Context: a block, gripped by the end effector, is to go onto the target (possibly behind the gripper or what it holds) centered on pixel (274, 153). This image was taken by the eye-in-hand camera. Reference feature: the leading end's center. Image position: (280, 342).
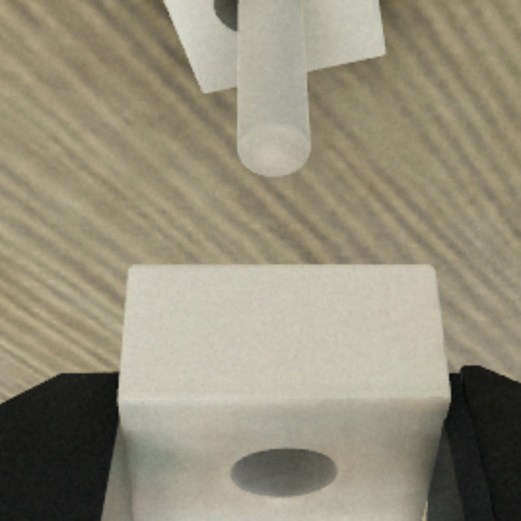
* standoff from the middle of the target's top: 30.4 mm
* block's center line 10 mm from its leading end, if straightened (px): (282, 421)
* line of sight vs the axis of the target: 42°

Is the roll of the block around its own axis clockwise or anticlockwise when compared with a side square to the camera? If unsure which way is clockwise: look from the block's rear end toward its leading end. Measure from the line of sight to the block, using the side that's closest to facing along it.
clockwise
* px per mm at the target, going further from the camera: 5.9
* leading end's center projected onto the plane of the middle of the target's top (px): (274, 148)
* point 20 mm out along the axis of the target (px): (277, 273)
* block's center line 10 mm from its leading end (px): (281, 427)

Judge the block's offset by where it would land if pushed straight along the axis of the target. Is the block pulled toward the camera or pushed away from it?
pulled

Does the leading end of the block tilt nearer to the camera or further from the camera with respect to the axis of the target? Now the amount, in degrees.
nearer, 6°

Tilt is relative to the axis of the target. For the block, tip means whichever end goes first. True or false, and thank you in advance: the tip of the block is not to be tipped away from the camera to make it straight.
False
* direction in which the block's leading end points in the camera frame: [-0.05, -0.76, 0.65]
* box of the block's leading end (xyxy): [124, 259, 439, 413]
